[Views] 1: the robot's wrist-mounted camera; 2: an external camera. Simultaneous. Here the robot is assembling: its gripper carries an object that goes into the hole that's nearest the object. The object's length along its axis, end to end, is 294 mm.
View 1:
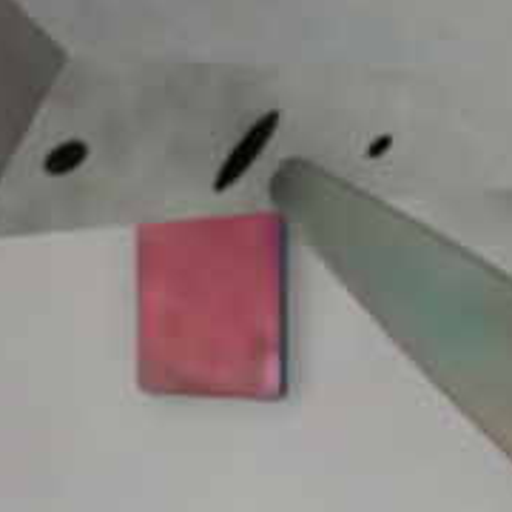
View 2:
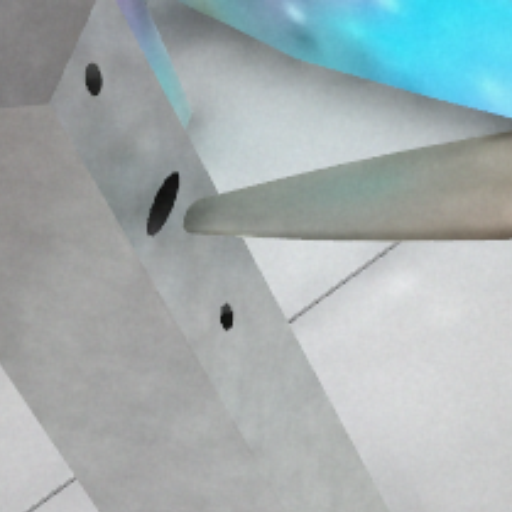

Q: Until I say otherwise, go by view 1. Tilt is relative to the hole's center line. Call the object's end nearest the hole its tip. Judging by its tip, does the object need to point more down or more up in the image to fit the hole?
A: up

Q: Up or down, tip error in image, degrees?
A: Down 6°

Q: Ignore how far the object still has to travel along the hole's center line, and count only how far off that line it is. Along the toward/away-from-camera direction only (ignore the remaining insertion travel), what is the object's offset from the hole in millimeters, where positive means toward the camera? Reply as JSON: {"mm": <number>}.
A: {"mm": -2.3}

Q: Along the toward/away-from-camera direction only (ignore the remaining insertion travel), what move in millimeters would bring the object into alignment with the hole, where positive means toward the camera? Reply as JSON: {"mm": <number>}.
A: {"mm": 2.3}
